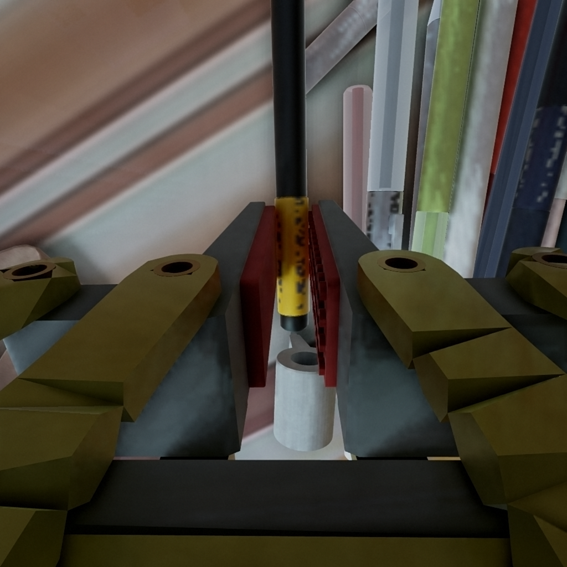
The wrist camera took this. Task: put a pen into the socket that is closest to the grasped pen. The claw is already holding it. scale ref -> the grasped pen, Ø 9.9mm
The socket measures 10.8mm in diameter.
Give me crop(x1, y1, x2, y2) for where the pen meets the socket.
crop(190, 210, 380, 400)
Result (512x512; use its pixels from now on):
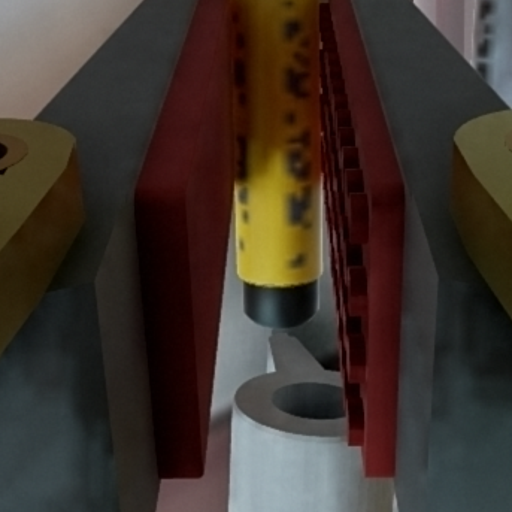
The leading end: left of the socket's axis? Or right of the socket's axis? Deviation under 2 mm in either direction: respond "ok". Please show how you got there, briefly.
Leading end at [280, 318], socket at [316, 400]
Gap along the axis ≈ 9.9 mm
Pushed straight in, it lands at [277, 396]
Its miss has a component of 38.9 px left
Scale that way ≈ 8.33 px/mm
Offset = 38.9 / 8.33 = 4.7 mm
Final answer: Left
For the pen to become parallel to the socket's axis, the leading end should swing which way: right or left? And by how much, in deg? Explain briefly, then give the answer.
Leading end at [280, 318]
30 mm back along its center line: [275, 63]
If it were straight, that would be at [292, 63]
The difference has a component of 17.2 px left
At about 8.92 px/mm, that's 17.2 / 8.92 = 1.9 mm
Its back end leans asin(1.9 / 30) = 4° that way, so its leading end points right
Final answer: Left, 4 degrees
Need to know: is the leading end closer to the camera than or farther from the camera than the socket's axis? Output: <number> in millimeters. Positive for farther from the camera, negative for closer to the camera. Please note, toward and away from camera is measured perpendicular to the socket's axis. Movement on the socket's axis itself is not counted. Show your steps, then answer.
Leading end at [280, 318], socket at [316, 400]
Gap along the axis ≈ 9.9 mm
Pushed straight in, it lands at [277, 396]
Its miss has a component of 1.5 px farther from the camera
Scale that way ≈ 3.38 px/mm
Offset = 1.5 / 3.38 = 0.4 mm
Final answer: 0.4
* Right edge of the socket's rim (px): [361, 403]
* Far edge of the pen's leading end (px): [282, 306]
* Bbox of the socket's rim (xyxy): [270, 382, 361, 419]
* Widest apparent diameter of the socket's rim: 91 px
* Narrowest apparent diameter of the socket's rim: 37 px
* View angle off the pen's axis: 71 degrees
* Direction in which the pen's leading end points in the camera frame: [0.03, 0.98, 0.21]
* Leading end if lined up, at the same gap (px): [320, 321]
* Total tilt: 4 degrees
